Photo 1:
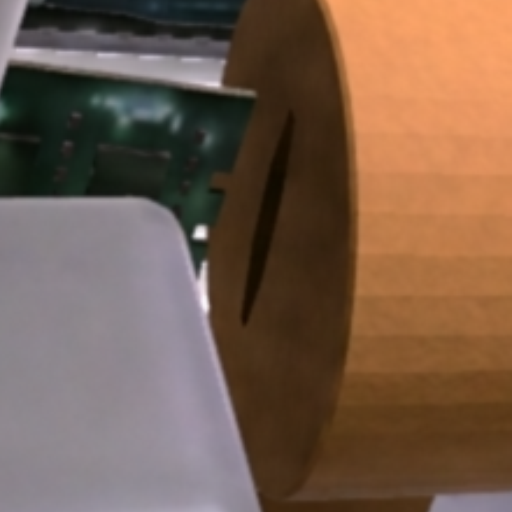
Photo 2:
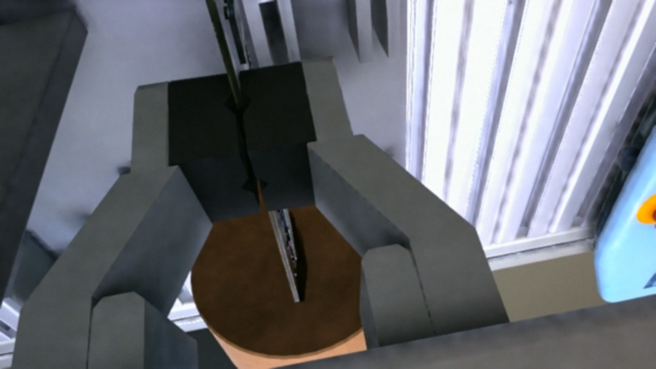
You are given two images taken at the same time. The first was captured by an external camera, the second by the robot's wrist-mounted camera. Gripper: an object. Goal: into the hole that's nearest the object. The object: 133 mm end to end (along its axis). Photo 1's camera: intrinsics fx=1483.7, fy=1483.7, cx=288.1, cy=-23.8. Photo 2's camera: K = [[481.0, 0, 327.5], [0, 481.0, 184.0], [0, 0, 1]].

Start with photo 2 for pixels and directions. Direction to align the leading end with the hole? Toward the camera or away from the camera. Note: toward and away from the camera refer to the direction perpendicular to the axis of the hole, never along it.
away
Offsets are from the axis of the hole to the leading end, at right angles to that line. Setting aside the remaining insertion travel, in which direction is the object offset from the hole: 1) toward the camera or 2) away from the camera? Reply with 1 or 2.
1
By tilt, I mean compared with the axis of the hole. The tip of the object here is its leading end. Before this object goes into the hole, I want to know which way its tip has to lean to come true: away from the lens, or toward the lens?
Toward the lens
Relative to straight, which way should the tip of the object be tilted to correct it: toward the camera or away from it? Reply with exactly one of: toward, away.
toward
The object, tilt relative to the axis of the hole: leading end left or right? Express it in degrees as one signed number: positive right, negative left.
-1
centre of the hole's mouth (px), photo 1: (266, 222)
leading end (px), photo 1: (224, 194)
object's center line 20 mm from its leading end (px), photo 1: (56, 176)
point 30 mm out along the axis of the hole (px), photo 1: (16, 217)
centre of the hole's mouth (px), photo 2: (294, 253)
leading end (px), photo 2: (290, 254)
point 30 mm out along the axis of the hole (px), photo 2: (274, 189)
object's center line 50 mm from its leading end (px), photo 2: (258, 136)
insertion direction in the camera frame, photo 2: [0.11, 0.65, 0.75]
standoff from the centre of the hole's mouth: 6 mm
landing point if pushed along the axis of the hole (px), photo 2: (294, 265)
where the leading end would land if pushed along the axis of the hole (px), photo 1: (273, 196)
